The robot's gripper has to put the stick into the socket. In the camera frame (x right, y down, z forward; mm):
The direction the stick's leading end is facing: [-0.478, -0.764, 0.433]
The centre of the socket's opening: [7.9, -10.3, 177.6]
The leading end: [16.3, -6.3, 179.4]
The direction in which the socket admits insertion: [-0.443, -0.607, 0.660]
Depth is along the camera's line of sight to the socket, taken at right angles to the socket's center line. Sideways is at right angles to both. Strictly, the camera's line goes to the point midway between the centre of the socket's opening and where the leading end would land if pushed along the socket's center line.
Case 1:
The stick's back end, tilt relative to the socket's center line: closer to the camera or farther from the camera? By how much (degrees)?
15.1 degrees farther

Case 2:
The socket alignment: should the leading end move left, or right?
Left

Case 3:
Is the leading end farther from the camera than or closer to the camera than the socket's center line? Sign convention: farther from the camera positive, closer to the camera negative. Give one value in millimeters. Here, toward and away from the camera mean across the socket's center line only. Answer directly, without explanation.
7.2
